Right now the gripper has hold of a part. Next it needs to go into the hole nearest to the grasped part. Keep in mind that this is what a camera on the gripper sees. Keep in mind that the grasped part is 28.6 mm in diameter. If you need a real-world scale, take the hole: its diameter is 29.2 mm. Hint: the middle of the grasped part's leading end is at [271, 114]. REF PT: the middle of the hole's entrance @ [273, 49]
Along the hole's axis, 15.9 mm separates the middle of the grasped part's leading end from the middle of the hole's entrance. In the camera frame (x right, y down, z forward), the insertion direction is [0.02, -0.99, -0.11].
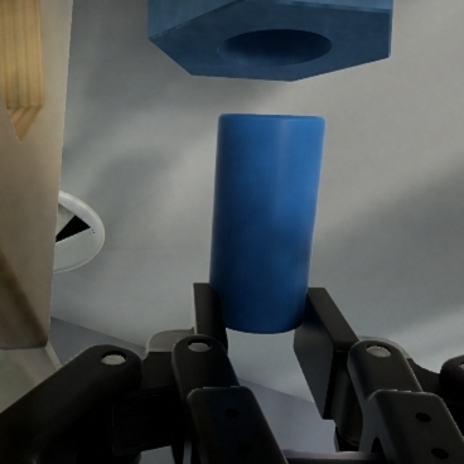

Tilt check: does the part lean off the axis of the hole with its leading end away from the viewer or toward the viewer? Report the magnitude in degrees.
12° toward

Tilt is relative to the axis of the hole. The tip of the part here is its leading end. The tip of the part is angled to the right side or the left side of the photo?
It is angled to the right side.

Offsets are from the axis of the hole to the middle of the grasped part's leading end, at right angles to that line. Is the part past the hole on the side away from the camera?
Yes

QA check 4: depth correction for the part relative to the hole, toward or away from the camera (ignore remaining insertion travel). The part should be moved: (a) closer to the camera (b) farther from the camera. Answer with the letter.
a
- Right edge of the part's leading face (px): [326, 116]
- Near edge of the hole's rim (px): [274, 29]
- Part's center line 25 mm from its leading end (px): [263, 208]
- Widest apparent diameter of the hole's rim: 115 px
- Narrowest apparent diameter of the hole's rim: 37 px
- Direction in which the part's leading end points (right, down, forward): [0.03, -0.95, -0.31]
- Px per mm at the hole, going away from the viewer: 1.3
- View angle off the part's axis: 90°
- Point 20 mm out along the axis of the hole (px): [270, 128]
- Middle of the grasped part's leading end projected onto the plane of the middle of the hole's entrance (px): [273, 52]
